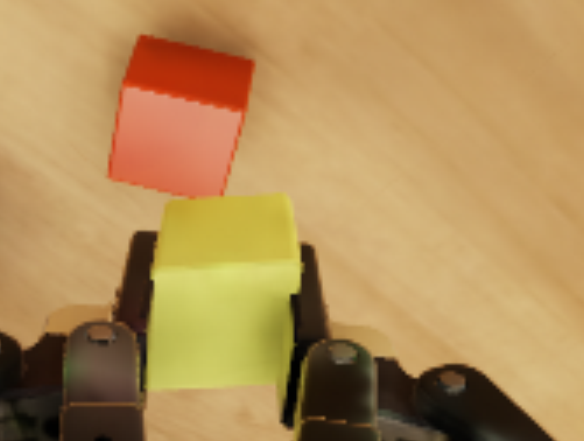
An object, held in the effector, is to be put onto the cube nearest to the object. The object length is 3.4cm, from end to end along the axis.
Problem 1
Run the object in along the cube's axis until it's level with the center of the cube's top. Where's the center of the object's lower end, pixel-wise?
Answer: (237, 157)
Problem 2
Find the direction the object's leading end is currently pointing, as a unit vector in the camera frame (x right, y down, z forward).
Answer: [0.06, -0.40, 0.91]
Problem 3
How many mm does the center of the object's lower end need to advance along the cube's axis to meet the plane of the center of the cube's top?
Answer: 37.9 mm
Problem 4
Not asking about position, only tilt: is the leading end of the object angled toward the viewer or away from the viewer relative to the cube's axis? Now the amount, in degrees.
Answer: 16.0 degrees away
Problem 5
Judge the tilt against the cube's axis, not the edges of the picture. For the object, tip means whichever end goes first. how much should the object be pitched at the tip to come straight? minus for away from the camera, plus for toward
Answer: +16.0°
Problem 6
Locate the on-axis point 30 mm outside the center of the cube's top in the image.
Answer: (152, 218)
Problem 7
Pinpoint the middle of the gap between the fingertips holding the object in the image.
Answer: (219, 276)
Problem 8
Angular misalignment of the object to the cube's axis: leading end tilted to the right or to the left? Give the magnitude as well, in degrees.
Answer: 2.7 degrees left
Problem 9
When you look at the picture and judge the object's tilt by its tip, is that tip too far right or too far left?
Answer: The tip is too far left.
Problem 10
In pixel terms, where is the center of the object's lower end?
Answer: (220, 251)
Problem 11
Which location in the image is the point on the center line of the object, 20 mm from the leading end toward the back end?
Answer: (219, 294)
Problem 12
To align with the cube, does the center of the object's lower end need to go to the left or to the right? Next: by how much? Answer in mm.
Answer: 17.1 mm left
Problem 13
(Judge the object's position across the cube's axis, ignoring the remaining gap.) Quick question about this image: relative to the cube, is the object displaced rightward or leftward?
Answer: It's displaced rightward.
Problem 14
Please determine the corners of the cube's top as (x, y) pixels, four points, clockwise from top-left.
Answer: (120, 81), (246, 111), (221, 207), (105, 180)
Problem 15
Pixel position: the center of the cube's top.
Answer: (172, 147)
